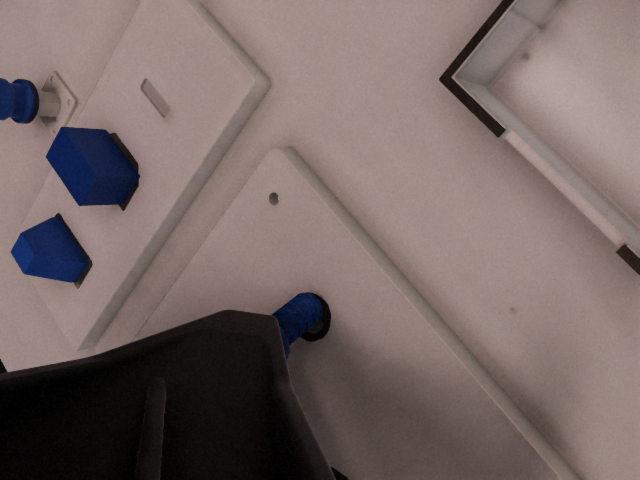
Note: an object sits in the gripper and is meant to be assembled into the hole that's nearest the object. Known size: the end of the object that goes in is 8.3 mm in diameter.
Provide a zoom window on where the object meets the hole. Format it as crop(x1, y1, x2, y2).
crop(240, 250, 350, 360)
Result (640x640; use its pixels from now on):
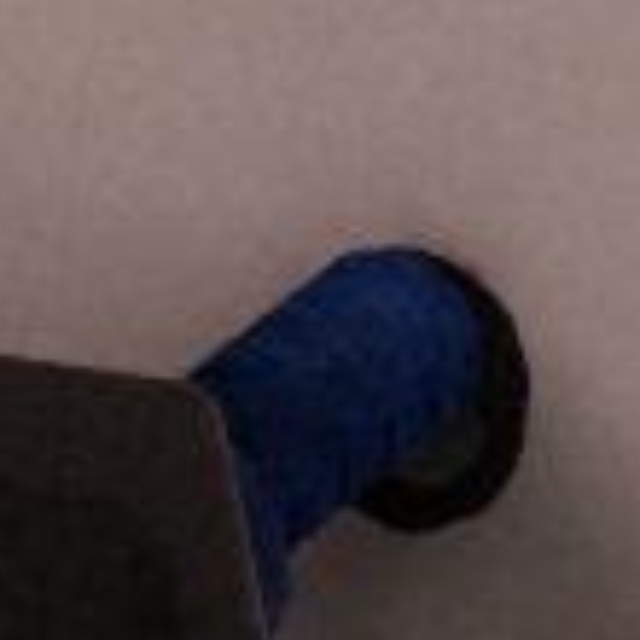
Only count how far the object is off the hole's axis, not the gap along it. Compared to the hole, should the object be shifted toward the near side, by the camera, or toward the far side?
Toward the far side, 2.1 mm.
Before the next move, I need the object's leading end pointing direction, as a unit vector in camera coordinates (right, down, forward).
[0.47, -0.31, 0.83]
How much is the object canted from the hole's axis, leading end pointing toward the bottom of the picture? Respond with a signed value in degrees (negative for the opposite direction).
-15
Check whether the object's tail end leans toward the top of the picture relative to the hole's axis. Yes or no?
No
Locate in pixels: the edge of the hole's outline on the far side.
x=330, y=411
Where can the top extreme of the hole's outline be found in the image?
x=380, y=292
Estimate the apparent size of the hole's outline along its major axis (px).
202 px
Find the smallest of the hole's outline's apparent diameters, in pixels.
160 px
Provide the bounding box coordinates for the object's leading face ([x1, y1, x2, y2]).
[315, 244, 483, 420]
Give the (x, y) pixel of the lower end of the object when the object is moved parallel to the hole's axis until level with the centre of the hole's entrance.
x=429, y=324
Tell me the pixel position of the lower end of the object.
x=398, y=332
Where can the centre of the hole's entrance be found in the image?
x=407, y=390
